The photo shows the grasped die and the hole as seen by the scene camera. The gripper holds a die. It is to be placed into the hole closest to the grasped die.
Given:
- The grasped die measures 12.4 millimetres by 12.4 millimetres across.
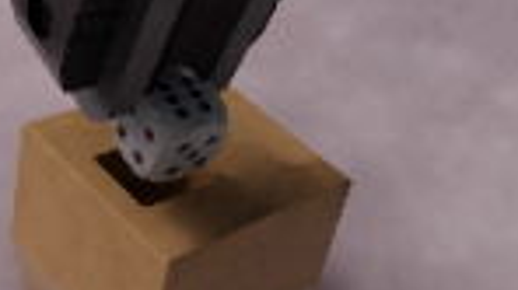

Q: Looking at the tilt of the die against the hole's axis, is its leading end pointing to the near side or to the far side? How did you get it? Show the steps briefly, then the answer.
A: Leading end at (157, 150)
10 mm back along its center line: (178, 107)
If it were straight, that would be at (168, 96)
The difference has a component of 7.1 px to the near side
At about 3.7 px/mm, that's 7.1 / 3.7 = 1.9 mm
Its back end leans asin(1.9 / 10) = 11° that way, so its leading end points to the far side
=> far side
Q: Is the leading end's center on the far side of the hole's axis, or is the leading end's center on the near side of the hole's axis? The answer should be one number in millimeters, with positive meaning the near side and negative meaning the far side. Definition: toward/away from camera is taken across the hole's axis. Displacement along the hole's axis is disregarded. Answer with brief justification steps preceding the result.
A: Leading end at (157, 150), hole at (154, 168)
Gap along the axis ≈ 3.5 mm
Pushed straight in, it lands at (154, 168)
Its miss has a component of 0.8 px to the far side
Scale that way ≈ 3.93 px/mm
Offset = 0.8 / 3.93 = 0.2 mm
=> -0.2
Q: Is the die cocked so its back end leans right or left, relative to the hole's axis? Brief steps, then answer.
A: Leading end at (157, 150)
10 mm back along its center line: (178, 107)
If it were straight, that would be at (168, 96)
The difference has a component of 12.3 px right
At about 6.93 px/mm, that's 12.3 / 6.93 = 1.8 mm
Its back end leans asin(1.8 / 10) = 10° that way, so its leading end points left
=> right
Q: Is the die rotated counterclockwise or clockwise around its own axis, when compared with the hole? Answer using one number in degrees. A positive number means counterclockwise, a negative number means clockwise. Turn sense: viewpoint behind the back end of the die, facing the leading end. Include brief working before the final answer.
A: Across its leading end, its midline runs from (137, 120) to (178, 180)
Matched to the hole, that would run from (135, 121) to (180, 180)
So it's rolled about 3° clockwise
=> -3
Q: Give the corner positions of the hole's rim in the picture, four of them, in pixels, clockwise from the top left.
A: (91, 157), (163, 133), (216, 180), (145, 208)
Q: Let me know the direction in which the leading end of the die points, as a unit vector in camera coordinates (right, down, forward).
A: [-0.45, 0.66, 0.60]
